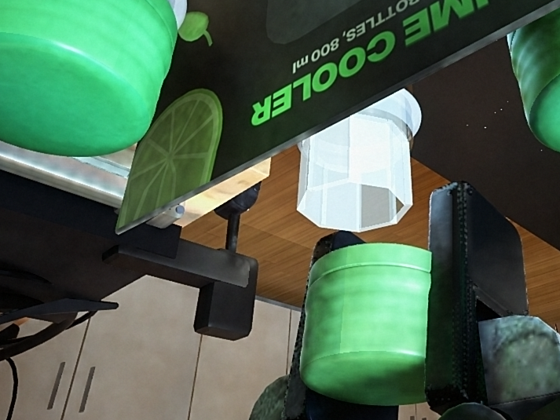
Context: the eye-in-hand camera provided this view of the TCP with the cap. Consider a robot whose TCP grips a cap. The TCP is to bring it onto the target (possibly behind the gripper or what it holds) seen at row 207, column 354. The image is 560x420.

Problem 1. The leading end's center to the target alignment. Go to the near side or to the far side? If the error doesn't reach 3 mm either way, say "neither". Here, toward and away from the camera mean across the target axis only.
Near side

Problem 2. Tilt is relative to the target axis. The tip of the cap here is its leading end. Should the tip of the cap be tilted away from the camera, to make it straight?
No

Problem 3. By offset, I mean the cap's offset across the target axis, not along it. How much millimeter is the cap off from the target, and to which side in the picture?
5.2 mm to the right

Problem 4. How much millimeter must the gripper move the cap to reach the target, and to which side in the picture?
5.2 mm to the left

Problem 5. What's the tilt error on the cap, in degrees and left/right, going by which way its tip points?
4° right

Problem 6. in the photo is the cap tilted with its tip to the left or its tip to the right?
right

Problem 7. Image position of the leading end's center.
(384, 279)

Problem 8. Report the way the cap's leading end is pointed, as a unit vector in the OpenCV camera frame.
[0.02, -0.75, 0.66]

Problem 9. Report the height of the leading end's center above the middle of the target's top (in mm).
12.2 mm

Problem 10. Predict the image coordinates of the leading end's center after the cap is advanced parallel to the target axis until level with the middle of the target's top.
(382, 216)

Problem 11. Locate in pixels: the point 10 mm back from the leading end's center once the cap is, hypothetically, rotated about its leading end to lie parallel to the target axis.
(385, 339)
